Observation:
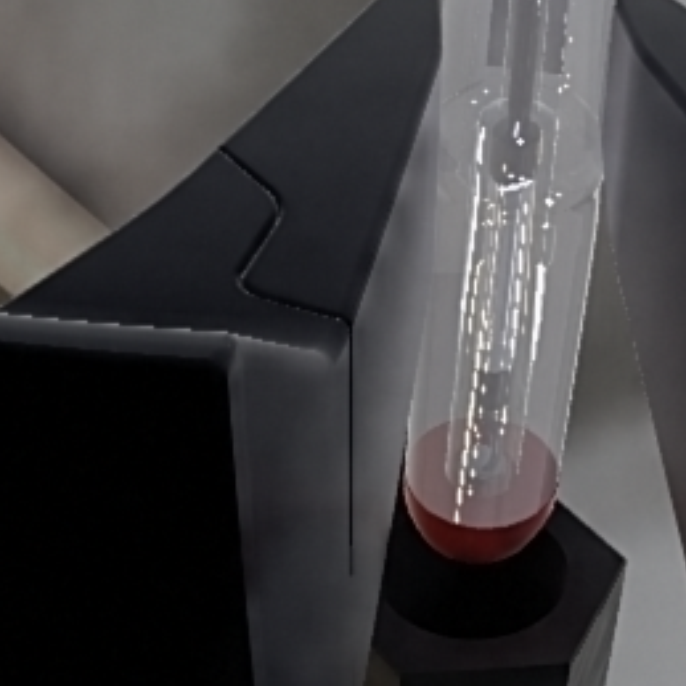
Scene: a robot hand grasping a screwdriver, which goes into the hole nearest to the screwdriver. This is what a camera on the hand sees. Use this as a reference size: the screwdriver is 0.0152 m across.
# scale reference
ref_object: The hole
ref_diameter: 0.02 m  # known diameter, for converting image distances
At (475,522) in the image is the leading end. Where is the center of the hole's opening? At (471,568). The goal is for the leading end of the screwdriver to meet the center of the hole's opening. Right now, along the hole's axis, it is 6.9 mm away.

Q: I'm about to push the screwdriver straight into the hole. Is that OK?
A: No. Swing the screwdriver's tail end 5° away from the camera, pivoting on its leading end. Then guide it straight in.
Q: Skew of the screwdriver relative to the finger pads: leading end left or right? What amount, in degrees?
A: left, 1°
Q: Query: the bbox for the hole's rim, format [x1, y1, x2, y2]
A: [374, 503, 567, 639]
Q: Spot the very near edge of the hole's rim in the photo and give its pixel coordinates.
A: (466,639)
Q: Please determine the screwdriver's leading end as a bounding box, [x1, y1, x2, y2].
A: [414, 478, 537, 569]
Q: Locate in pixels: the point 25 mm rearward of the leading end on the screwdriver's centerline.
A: (494,356)
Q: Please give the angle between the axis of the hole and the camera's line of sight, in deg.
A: 42°
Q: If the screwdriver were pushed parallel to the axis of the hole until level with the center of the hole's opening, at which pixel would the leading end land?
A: (472,565)
